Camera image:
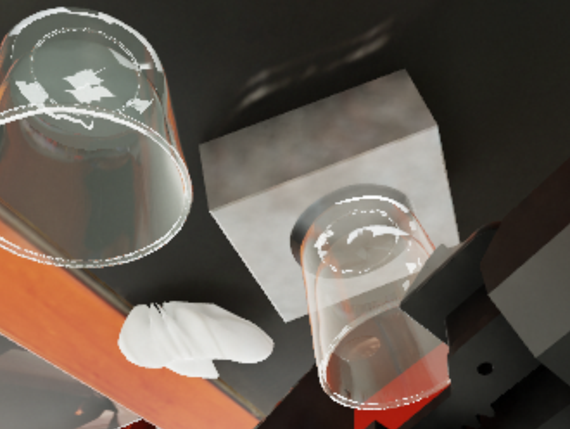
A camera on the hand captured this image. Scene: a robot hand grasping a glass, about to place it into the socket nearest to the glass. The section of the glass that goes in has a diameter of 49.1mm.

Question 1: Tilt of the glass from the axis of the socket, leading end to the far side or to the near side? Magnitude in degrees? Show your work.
If it were straight, the glass would be seen about 48° from end-on
It's seen about 44° from end-on
Its back end leans 48 - 44 = 4° to the near side, so its leading end points to the far side
=> 4° to the far side
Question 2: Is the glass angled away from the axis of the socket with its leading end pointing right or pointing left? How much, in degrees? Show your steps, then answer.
Leading end at (358, 241)
50 mm back along its center line: (397, 339)
If it were straight, that would be at (396, 347)
The difference has a component of 3.0 px right
At about 3.02 px/mm, that's 3.0 / 3.02 = 1.0 mm
Its back end leans asin(1.0 / 50) = 1° that way, so its leading end points left
=> 1° left
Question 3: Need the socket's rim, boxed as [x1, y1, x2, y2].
[289, 183, 417, 278]
